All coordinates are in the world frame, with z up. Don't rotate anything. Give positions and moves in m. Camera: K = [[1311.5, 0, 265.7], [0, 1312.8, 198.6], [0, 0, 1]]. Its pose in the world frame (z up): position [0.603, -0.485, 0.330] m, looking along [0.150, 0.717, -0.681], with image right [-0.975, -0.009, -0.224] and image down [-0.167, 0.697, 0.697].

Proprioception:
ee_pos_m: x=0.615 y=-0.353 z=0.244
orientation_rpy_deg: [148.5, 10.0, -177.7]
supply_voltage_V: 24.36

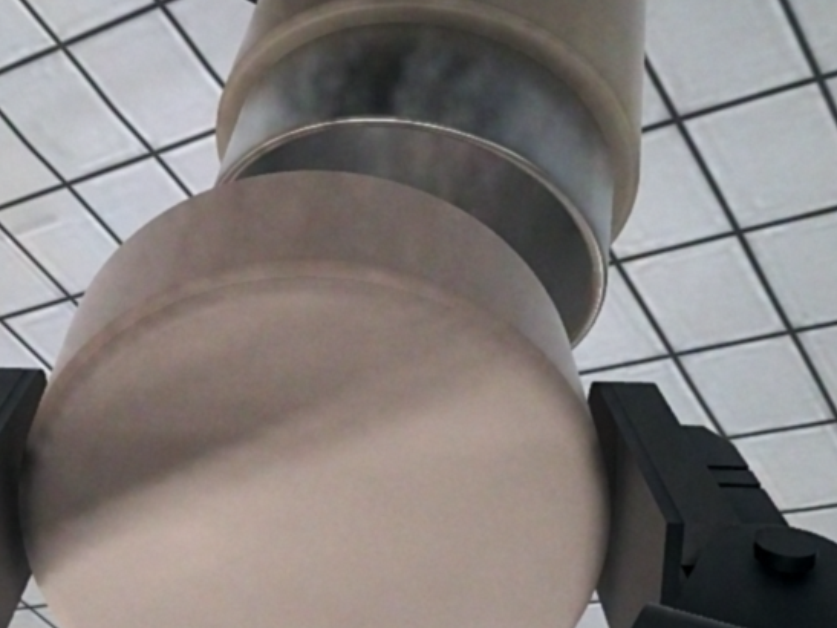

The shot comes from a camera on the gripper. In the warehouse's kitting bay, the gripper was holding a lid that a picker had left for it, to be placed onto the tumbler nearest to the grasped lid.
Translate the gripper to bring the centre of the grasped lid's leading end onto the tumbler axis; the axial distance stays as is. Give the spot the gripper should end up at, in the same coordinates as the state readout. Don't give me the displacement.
x=0.609 y=-0.349 z=0.244
